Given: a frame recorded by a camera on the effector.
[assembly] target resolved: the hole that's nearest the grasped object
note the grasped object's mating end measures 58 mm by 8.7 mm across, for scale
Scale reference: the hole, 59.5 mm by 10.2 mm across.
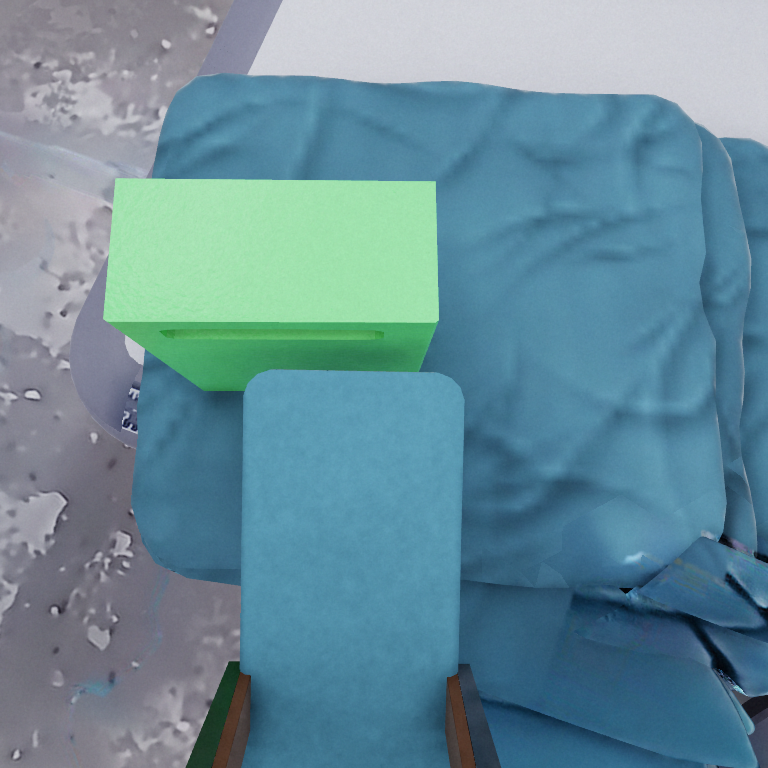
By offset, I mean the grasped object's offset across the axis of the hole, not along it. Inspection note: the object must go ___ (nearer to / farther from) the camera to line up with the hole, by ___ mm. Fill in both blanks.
Farther from, 3.5 mm
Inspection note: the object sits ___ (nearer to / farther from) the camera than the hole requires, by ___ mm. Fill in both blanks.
Nearer to, 3.5 mm
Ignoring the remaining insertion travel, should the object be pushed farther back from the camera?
Yes.
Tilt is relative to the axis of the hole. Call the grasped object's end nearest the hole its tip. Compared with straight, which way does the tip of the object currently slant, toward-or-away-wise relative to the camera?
Toward the camera
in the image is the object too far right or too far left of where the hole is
too far right
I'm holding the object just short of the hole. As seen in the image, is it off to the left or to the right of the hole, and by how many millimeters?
To the right, 21.8 mm
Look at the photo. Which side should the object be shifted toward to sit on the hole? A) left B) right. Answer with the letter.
A
